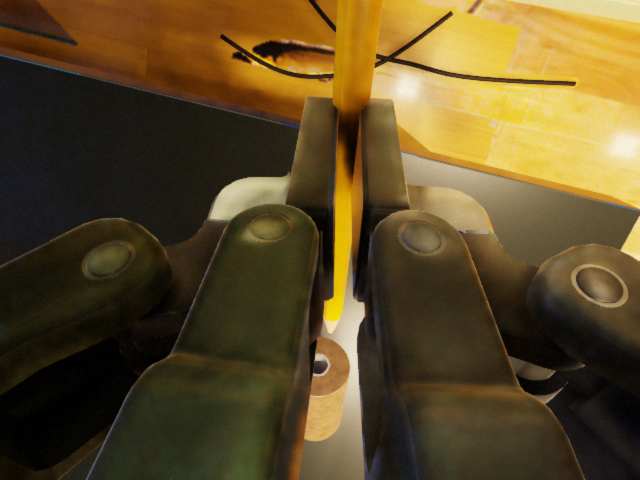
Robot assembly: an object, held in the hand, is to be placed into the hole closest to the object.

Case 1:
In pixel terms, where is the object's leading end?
[329, 334]
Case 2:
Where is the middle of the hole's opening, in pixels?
[317, 364]
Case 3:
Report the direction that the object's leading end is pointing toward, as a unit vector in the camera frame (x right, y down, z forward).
[-0.02, 0.65, 0.76]
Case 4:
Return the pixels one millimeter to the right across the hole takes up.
2.6
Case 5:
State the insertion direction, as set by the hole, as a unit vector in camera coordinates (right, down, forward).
[-0.03, 0.71, 0.70]
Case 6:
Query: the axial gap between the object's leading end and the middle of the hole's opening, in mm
8.9
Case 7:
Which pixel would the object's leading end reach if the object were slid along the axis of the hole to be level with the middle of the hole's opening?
[328, 346]
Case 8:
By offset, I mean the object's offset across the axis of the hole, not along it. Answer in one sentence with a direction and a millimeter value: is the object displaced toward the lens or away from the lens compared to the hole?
It is displaced 8.2 mm away from the lens.
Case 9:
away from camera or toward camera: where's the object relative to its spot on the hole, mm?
away from camera, 8.2 mm
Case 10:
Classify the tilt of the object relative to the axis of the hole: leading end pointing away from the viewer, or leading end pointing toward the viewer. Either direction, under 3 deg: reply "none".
Away
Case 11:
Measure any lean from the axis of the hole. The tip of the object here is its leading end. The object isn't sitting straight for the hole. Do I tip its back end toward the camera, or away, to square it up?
Away
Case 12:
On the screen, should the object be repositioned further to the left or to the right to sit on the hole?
It should be repositioned further to the left.
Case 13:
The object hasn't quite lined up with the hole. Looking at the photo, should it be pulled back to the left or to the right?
It should be pulled back to the left.
